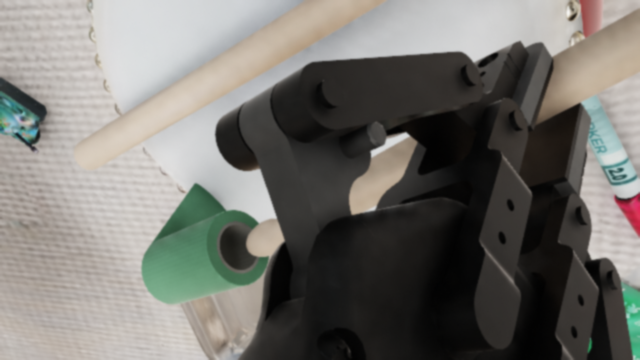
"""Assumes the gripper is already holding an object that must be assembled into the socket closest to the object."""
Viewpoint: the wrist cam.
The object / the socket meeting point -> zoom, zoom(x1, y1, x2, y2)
zoom(170, 200, 270, 300)
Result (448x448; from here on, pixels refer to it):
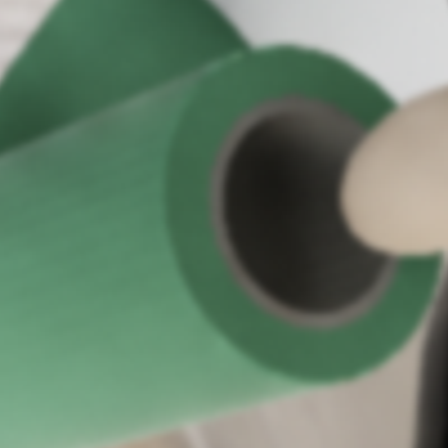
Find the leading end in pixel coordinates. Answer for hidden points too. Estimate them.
(360, 214)
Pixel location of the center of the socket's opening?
(309, 211)
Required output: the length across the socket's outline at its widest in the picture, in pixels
208
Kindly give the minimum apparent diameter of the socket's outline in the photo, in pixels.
165
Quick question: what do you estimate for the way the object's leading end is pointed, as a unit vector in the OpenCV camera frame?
[-0.75, 0.43, 0.50]
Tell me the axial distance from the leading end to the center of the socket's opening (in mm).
4.3
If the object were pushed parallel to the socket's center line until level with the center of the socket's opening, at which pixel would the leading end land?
(332, 224)
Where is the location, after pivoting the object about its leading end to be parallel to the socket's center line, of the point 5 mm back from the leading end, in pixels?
(395, 202)
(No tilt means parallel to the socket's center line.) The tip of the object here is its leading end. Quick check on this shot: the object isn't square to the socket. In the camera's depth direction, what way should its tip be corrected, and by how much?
Away from the camera, 13°
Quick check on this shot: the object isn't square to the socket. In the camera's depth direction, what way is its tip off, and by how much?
Toward the camera, 13°
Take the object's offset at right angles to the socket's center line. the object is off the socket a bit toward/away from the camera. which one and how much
away, 1.9 mm
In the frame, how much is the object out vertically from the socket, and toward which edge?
1.8 mm, toward the bottom edge
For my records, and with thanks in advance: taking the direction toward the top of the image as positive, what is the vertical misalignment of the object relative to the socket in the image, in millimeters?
-1.8 mm
